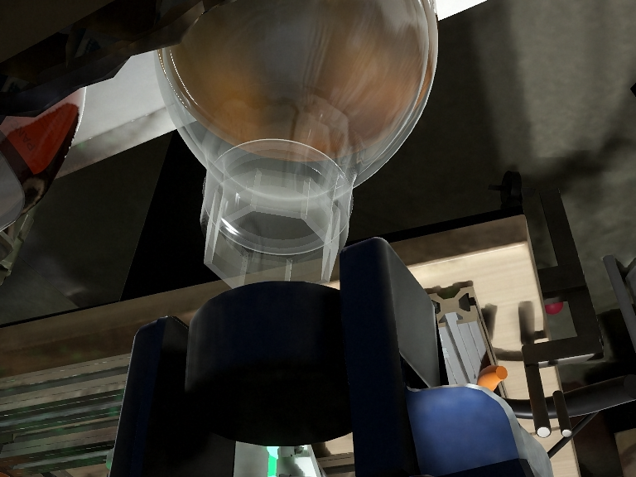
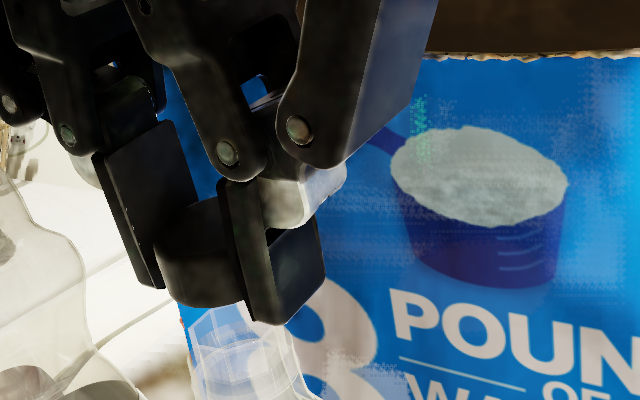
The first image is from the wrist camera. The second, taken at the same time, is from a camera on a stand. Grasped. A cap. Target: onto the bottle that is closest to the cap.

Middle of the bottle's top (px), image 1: (269, 256)
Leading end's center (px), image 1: (283, 333)
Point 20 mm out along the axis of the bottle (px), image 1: (258, 348)
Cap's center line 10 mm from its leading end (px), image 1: (283, 390)
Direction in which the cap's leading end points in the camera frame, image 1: [-0.03, -0.78, 0.62]
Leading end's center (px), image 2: (228, 269)
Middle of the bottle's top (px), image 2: (234, 324)
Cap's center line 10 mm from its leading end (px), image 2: (216, 234)
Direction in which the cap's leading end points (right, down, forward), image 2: [0.21, 0.85, 0.48]
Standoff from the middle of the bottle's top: 17 mm
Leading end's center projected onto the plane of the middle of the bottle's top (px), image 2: (241, 329)
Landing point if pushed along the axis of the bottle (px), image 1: (291, 254)

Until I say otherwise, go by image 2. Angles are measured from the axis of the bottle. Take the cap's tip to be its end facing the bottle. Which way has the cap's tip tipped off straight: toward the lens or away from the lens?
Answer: Away from the lens, by 5°.

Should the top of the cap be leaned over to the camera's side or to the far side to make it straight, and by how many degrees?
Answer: To the far side, 5 degrees.

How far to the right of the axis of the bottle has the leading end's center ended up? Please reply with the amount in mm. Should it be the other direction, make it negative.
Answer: 2

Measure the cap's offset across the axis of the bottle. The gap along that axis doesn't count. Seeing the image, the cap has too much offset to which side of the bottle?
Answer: The right

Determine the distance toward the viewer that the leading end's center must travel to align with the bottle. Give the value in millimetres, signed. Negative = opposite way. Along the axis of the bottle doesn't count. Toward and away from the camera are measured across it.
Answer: -4

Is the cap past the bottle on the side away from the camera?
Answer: No

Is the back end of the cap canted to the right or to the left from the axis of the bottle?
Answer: Left

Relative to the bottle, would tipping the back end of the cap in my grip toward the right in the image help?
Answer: Yes

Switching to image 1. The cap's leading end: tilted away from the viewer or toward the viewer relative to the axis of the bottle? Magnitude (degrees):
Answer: Toward, 6°

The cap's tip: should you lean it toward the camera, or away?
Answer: away
